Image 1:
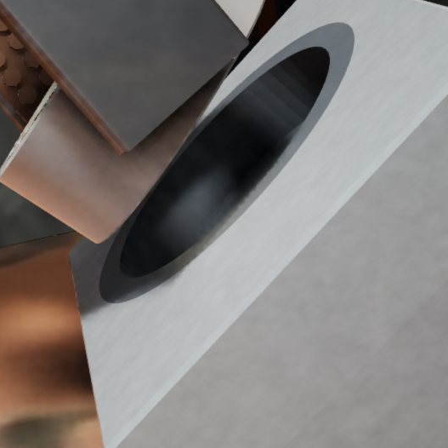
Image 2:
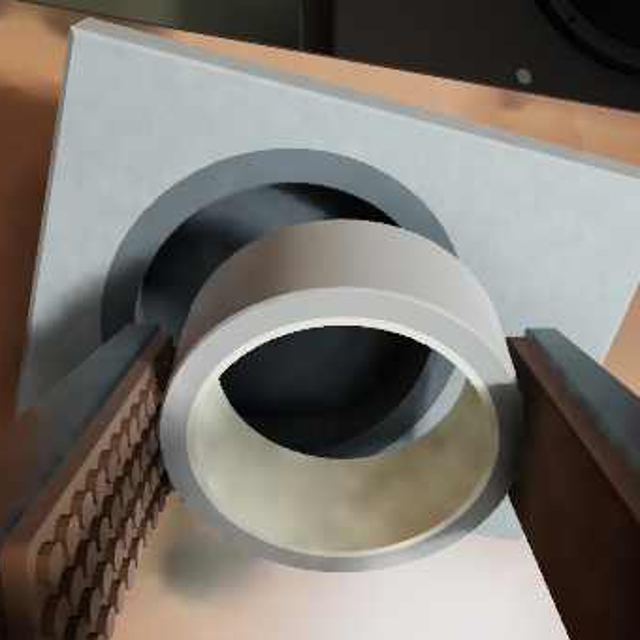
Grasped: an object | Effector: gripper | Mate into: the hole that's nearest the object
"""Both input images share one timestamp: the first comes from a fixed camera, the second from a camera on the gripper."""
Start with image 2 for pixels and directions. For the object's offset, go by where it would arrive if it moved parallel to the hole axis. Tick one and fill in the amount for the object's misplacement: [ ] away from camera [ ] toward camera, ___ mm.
Away from camera, 2 mm
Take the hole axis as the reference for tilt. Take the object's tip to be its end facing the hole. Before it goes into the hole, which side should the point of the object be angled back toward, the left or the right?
It should be angled back toward the left.
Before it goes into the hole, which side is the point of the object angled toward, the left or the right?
It's angled toward the right.
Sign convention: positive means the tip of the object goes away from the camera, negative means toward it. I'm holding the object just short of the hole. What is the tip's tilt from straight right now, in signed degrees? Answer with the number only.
-5.3
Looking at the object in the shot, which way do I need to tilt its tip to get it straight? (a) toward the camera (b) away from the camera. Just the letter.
b
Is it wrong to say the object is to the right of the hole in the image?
No
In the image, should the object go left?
Yes
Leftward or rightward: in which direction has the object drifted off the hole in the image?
Rightward
